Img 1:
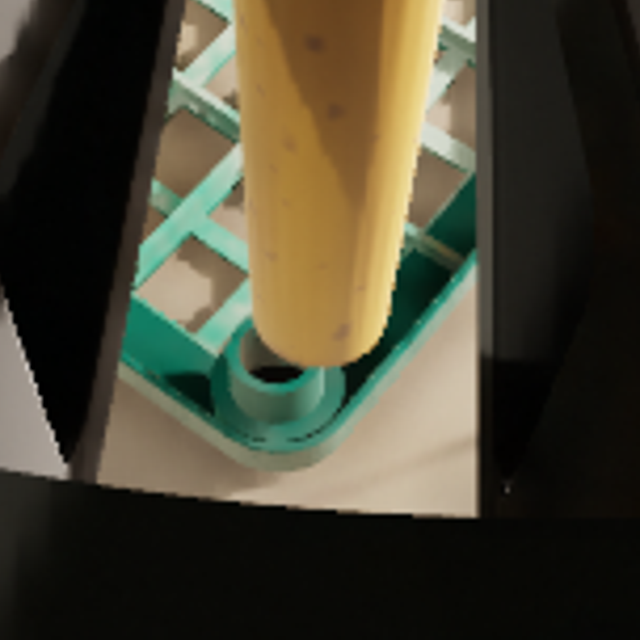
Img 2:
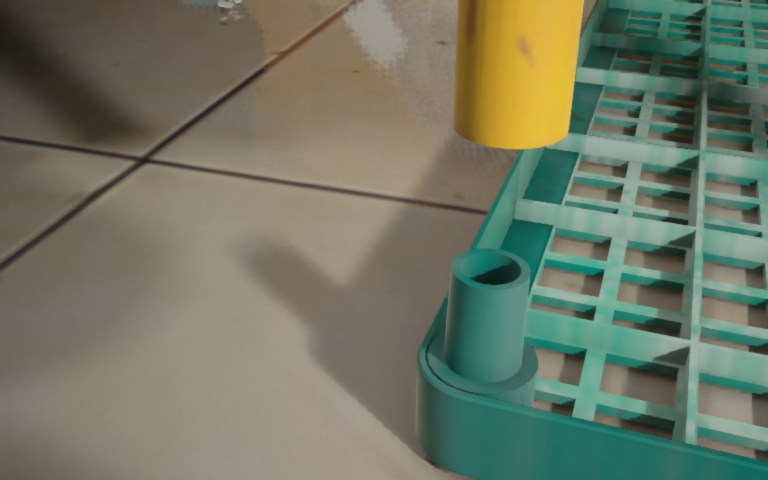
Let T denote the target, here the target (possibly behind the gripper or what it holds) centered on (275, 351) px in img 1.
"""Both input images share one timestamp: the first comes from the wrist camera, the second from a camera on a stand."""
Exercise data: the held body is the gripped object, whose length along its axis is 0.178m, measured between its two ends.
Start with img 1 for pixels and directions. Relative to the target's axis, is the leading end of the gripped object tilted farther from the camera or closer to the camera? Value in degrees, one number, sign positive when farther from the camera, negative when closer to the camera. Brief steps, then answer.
If it were straight, the gripped object would be seen about 17° from end-on
It's seen about 16° from end-on
Its rear end leans 17 - 16 = 1° closer to the camera, so its leading end points farther from the camera
So: +1

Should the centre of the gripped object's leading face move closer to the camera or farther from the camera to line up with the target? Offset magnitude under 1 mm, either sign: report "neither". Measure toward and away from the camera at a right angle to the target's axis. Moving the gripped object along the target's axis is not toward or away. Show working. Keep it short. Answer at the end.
Img 1: leading end at (319, 309), target at (275, 351)
Img 2: leading end at (510, 125), target at (490, 268)
Let g be the gap along the axis, d the offset away from img 1's camera, and s the offset to the right in img 1
s ≈ 6.8 mm
In img 1 it looks 6.6 mm out along the axis: 0.28 g + 0.96 d - 0.04 s = 6.6
In img 2 it looks 24.5 mm out along the axis: 0.85 g + 0.24 d - 0.46 s = 24.5
Solving: g = 33.2 mm, d = -2.5 mm
So: Farther

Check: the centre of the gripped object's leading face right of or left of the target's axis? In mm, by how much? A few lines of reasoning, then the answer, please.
Leading end at (319, 309), target at (275, 351)
Gap along the axis ≈ 33.0 mm
Pushed straight on, it lands at (317, 364)
Its miss has a component of 42.2 px right
Scale that way ≈ 6.22 px/mm
Offset = 42.2 / 6.22 = 6.8 mm
So: 6.8 mm right
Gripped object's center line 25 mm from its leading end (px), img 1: (322, 260)
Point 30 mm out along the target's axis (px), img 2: (503, 125)
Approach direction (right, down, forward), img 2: [-0.01, 0.87, 0.50]
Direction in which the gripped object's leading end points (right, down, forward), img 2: [0.00, 0.86, 0.51]
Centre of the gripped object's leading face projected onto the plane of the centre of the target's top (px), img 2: (494, 288)
